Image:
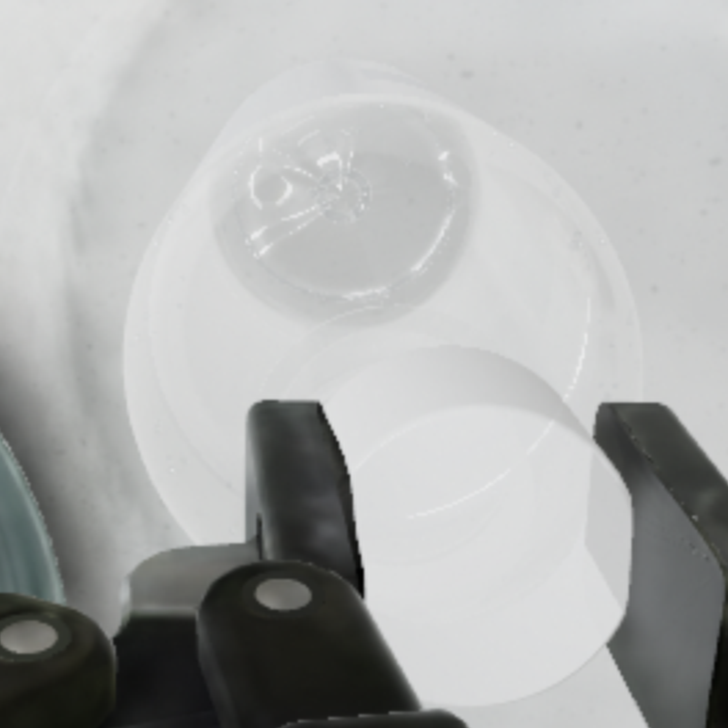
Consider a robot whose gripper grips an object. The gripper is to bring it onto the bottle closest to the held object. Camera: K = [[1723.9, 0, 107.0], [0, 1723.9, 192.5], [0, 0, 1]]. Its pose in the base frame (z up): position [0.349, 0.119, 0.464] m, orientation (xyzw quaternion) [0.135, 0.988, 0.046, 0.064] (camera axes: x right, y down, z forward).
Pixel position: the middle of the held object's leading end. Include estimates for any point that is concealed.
[442, 487]
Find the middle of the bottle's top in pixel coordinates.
[396, 454]
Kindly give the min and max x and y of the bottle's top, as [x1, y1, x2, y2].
[247, 307, 547, 598]
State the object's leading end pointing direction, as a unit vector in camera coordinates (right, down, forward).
[0.01, -0.21, 0.98]
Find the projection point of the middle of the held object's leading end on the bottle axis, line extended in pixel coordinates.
[405, 502]
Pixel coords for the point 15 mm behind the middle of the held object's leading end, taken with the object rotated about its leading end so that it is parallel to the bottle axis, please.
[455, 532]
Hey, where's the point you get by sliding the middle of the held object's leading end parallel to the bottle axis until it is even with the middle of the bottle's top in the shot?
[429, 440]
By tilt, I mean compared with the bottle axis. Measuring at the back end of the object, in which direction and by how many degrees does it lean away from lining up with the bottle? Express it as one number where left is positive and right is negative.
-6°
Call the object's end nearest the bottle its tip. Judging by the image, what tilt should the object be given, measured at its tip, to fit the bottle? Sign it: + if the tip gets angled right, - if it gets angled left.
6°
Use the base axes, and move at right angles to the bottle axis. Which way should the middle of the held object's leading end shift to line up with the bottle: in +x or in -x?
+x
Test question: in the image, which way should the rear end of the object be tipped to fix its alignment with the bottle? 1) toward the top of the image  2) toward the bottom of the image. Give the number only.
1
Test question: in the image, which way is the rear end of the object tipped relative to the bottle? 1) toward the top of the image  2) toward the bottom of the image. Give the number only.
2
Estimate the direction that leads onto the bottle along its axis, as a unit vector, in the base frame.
[0.00, 0.00, -1.00]
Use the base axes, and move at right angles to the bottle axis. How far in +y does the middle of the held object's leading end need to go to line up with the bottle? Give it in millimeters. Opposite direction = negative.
1
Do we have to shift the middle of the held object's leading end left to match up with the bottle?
yes
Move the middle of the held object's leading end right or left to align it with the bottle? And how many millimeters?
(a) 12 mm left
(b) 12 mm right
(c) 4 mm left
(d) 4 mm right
c
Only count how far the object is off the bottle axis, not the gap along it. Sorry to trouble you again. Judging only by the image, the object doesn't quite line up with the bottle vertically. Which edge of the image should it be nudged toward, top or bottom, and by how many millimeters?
Bottom, 2 mm
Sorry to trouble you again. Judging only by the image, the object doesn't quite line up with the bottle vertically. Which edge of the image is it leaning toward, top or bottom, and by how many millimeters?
Top, 2 mm
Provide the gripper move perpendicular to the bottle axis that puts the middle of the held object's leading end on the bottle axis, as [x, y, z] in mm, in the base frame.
[3.9, 0.6, 0.0]
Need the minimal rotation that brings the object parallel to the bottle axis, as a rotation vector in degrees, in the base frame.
[7, 4, 0]
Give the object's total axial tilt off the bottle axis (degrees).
8 degrees
